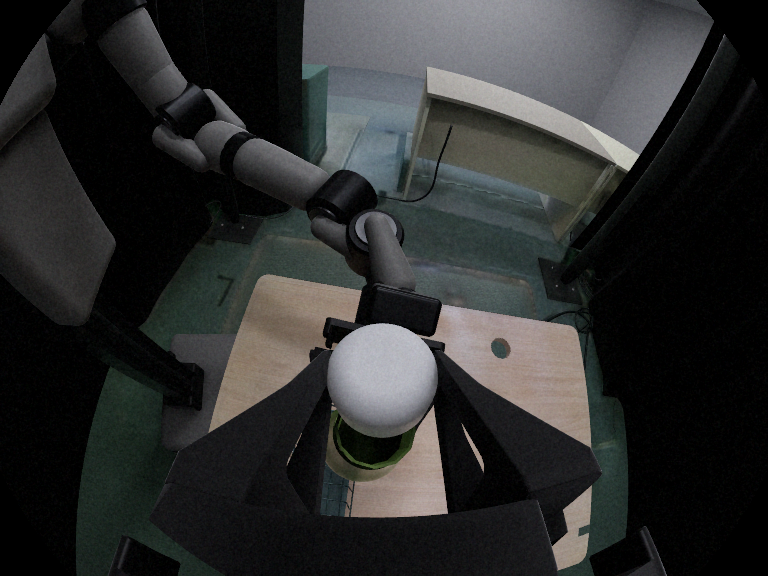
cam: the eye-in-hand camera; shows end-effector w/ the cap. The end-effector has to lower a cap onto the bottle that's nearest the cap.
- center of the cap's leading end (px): (381, 390)
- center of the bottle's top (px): (375, 429)
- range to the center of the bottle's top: 13.8 cm
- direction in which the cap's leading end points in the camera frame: [-0.02, 0.61, 0.79]
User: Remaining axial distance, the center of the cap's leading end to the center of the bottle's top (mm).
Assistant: Hard to tell when looking along the axis: probably 0 to 12 mm. A look from the side would settle it.
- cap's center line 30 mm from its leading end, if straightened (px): (393, 371)
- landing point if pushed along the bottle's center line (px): (379, 394)
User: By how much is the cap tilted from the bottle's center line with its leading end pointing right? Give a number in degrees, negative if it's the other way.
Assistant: 7
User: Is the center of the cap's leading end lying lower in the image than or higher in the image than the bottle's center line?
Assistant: higher
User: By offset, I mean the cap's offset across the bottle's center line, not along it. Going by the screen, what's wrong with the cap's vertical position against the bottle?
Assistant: It's high
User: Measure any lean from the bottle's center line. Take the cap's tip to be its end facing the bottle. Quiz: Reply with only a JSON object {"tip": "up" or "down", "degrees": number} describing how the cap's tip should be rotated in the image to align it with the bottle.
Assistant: {"tip": "up", "degrees": 5}
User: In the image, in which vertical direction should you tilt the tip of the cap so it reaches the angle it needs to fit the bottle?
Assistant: Up
